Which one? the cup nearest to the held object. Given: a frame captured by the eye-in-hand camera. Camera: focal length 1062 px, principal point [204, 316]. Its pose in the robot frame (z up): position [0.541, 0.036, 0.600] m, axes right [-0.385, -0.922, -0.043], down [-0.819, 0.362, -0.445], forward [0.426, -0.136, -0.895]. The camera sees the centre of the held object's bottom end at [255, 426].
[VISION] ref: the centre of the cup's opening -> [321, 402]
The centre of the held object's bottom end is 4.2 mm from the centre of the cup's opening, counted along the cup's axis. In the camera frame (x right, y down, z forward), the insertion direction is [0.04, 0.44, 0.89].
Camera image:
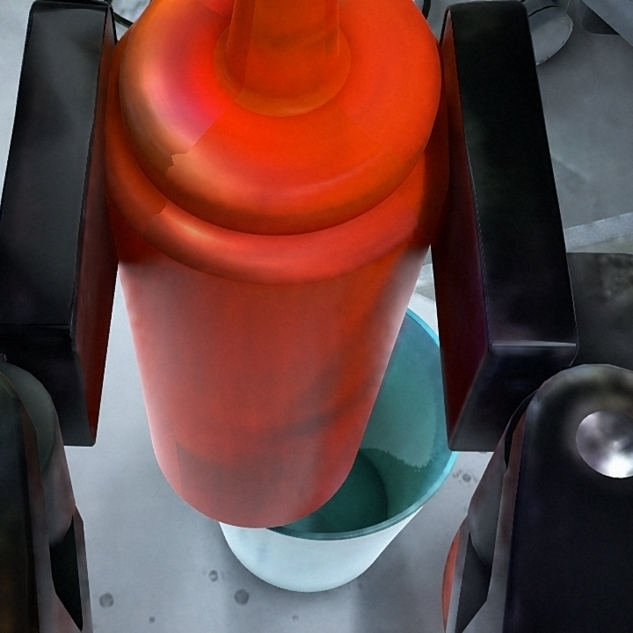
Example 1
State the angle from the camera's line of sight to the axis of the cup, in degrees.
22 degrees
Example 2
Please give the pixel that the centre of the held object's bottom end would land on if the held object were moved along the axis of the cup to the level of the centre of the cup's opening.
[255, 434]
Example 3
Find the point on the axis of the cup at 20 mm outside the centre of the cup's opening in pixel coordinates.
[328, 353]
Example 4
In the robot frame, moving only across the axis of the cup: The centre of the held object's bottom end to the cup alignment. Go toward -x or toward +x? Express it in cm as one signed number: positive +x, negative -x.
0.09
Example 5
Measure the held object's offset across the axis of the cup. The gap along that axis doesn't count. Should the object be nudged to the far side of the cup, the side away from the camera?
Yes
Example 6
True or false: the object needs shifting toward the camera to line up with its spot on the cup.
False
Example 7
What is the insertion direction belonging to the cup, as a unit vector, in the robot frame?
[0.00, 0.00, -1.00]
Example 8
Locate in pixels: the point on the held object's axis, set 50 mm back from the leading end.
[273, 312]
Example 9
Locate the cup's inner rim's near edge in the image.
[312, 536]
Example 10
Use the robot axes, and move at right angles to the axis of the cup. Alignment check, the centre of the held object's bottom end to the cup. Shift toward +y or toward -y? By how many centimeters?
-y, 1.27 cm
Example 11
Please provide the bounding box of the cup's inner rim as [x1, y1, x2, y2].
[185, 284, 459, 532]
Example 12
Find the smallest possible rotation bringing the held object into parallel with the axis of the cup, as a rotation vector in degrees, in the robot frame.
[0, 5, 0]
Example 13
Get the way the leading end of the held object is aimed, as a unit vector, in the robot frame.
[0.09, 0.01, -1.00]
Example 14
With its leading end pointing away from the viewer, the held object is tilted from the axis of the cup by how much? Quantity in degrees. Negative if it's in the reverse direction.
4
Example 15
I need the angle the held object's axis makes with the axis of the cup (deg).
5 degrees
